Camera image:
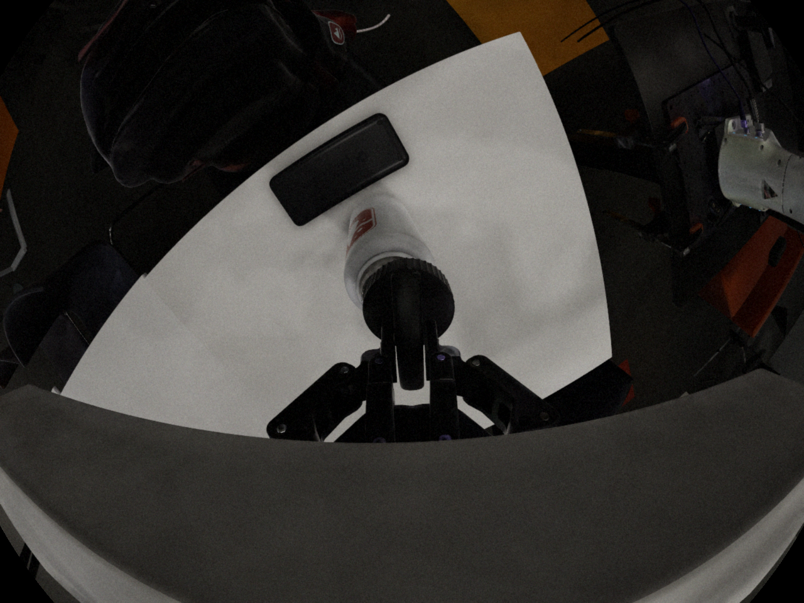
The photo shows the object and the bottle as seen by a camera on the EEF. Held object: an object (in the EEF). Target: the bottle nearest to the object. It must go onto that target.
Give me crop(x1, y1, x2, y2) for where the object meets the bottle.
crop(340, 180, 520, 360)
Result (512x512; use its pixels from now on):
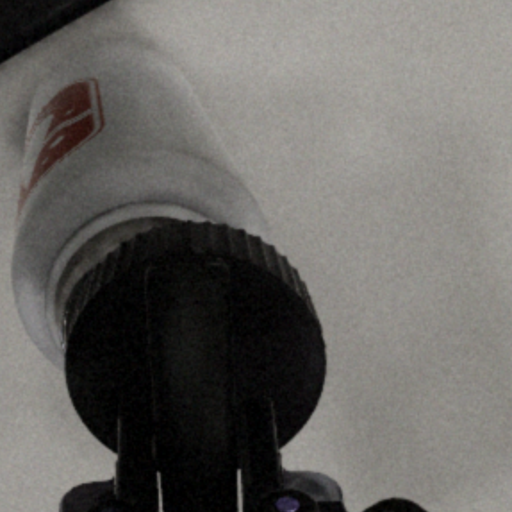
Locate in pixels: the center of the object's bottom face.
x=194, y=331
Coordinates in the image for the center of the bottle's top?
x=155, y=329
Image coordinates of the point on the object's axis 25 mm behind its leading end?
x=195, y=380
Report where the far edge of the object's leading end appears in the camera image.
x=215, y=428
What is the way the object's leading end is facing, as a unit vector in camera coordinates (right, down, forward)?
[0.00, -0.51, 0.86]
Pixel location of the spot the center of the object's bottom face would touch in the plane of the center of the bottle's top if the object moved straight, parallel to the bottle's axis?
x=186, y=302
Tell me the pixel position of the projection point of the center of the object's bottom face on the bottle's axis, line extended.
x=161, y=359
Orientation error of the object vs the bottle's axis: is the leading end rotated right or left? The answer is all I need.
right
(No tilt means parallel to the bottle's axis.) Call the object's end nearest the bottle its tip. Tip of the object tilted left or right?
Right
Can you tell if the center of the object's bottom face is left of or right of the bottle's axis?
right
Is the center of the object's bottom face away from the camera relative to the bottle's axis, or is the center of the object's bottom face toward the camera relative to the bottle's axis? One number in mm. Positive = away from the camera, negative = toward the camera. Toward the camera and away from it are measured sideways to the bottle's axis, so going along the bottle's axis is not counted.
-6.5
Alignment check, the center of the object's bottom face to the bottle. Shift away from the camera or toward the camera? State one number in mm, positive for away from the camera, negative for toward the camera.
6.5
